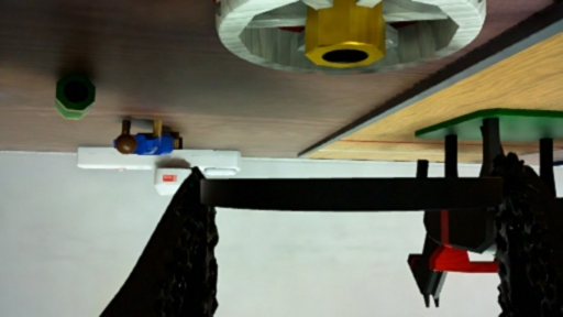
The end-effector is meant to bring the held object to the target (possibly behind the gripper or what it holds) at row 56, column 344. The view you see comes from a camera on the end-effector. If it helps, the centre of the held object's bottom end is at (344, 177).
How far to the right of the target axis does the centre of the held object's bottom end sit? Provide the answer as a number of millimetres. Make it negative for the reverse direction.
0.0
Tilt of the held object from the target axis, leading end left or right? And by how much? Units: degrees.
left, 1°
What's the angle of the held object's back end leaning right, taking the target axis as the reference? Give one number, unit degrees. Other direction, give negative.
+1
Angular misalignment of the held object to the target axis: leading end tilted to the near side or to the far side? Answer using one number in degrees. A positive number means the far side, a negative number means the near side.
-3
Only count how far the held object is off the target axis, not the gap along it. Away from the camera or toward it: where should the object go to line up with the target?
Toward it
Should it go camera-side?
Yes.
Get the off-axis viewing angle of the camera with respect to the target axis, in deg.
72°
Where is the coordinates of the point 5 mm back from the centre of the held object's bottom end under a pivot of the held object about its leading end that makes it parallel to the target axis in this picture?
(344, 197)
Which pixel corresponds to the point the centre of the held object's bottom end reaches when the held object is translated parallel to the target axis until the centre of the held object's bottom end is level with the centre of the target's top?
(344, 58)
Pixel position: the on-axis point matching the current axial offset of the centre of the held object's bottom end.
(344, 177)
